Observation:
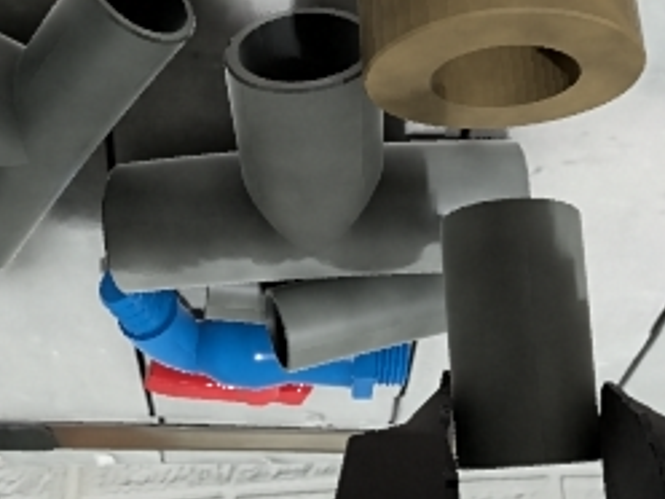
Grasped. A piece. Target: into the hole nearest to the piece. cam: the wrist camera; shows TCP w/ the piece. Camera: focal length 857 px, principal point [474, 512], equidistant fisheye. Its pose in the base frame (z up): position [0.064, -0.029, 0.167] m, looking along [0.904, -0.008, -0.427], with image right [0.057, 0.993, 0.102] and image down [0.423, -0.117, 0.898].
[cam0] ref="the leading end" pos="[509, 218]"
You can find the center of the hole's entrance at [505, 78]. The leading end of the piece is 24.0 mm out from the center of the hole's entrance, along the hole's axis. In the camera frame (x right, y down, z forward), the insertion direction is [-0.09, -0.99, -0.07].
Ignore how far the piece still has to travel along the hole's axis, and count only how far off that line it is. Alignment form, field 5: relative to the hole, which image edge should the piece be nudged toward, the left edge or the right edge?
Right edge
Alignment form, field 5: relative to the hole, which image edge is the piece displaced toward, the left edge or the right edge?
Left edge
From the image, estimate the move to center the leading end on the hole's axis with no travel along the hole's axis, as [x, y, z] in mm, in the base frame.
[0.6, 1.6, -0.3]
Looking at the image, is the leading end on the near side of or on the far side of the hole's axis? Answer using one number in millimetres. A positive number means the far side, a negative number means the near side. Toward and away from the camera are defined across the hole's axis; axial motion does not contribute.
-1
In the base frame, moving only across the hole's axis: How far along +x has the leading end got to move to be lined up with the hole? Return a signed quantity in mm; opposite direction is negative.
1
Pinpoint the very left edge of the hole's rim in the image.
[430, 86]
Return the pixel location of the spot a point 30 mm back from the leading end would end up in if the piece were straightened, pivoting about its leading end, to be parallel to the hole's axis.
[528, 412]
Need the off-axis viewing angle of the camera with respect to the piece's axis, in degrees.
74.0°
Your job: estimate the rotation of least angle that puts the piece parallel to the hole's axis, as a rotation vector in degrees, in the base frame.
[-1, 0, 0]
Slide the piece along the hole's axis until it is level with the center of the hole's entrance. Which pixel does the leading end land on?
[495, 77]
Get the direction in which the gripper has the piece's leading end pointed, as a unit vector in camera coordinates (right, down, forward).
[-0.07, -1.00, -0.06]
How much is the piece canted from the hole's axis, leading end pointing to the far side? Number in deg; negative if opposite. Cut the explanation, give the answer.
0.5
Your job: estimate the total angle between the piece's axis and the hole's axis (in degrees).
0.9°
